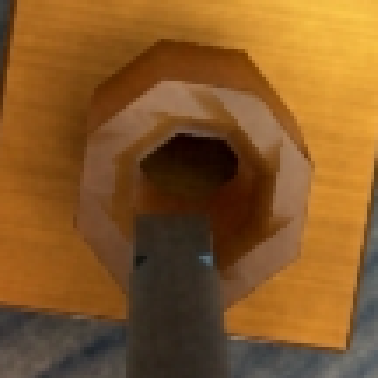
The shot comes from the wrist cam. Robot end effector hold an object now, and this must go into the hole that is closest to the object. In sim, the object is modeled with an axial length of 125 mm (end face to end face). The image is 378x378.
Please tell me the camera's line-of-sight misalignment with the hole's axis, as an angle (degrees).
14°
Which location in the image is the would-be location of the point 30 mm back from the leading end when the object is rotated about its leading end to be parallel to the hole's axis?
(176, 327)
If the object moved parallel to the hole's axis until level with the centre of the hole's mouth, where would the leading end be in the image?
(171, 215)
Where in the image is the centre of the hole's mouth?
(193, 196)
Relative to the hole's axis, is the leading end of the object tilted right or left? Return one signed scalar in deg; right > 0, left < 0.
0
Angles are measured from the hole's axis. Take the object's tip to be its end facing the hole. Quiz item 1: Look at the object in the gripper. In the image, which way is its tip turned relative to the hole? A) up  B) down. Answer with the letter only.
A
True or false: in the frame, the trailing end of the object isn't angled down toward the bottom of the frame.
False
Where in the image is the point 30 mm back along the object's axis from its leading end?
(177, 348)
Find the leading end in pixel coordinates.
(172, 239)
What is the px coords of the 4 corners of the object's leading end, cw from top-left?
(138, 209), (204, 207), (205, 269), (140, 271)
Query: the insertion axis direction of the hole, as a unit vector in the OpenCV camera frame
[-0.03, -0.12, 0.99]
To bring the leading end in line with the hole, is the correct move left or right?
right
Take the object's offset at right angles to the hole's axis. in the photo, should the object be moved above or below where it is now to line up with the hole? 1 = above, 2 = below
1
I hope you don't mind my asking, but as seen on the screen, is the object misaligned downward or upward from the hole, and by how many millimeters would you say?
Downward, 2 mm
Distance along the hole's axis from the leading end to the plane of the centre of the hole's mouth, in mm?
Hard to tell from nearly end-on: about 2 to 24 mm. A side view would settle it.
